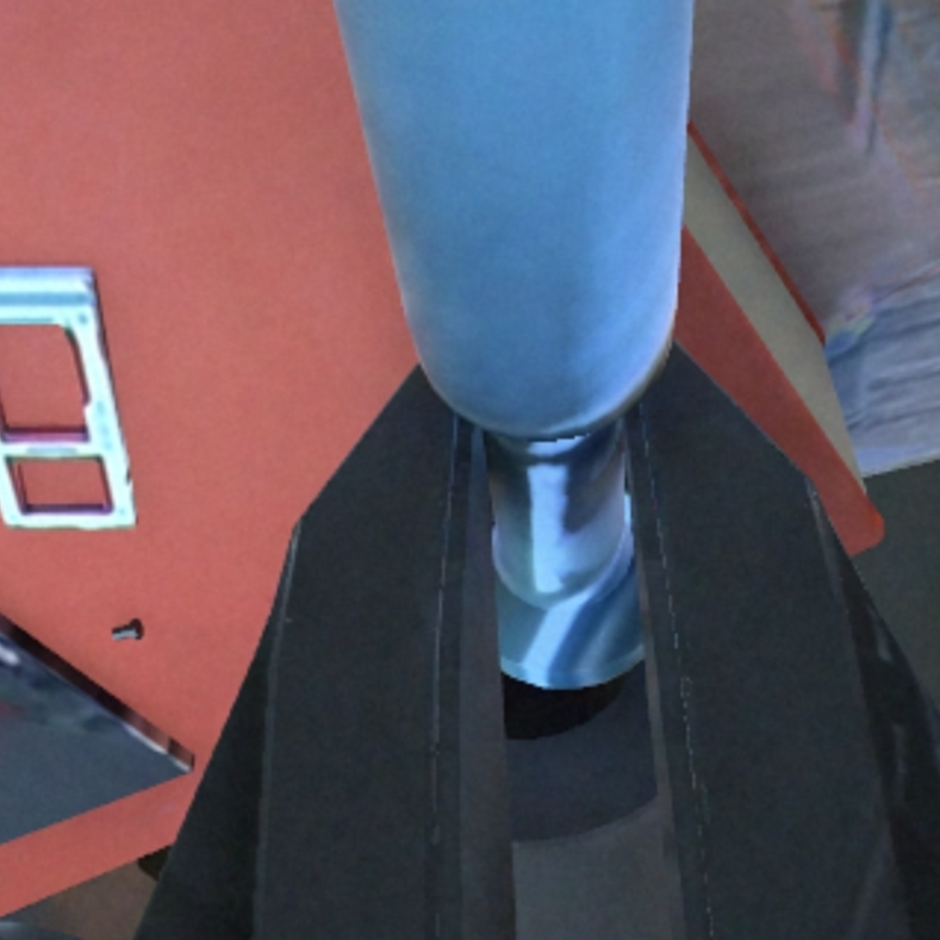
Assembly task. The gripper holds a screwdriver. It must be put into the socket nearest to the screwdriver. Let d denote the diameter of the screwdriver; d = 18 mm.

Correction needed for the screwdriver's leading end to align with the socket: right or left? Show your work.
Leading end at (565, 582), socket at (523, 625)
Gap along the axis ≈ 2.3 mm
Pushed straight in, it lands at (566, 594)
Its miss has a component of 45.5 px right
Scale that way ≈ 12.65 px/mm
Offset = 45.5 / 12.65 = 3.6 mm
Answer: Left
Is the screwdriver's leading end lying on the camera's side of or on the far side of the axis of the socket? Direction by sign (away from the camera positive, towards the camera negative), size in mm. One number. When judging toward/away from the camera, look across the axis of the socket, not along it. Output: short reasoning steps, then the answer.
Leading end at (565, 582), socket at (523, 625)
Gap along the axis ≈ 2.3 mm
Pushed straight in, it lands at (566, 594)
Its miss has a component of 26.1 px away from the camera
Scale that way ≈ 11.52 px/mm
Offset = 26.1 / 11.52 = 2.3 mm
Answer: 2.3
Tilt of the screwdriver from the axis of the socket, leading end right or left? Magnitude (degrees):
0°
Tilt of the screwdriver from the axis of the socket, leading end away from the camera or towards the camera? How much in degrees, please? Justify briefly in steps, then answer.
If it were straight, the screwdriver would be seen about 27° from end-on
It's seen about 21° from end-on
Its back end leans 27 - 21 = 6° towards the camera, so its leading end points away from the camera
Answer: 6° away
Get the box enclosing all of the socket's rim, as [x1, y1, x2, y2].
[404, 521, 643, 740]
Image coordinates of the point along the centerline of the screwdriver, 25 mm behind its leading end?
(557, 436)
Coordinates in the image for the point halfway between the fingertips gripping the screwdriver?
(547, 370)
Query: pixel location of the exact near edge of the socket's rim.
(535, 740)
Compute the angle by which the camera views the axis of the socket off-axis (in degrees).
25
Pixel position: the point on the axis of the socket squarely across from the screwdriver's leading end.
(522, 613)
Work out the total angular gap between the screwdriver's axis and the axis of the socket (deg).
6
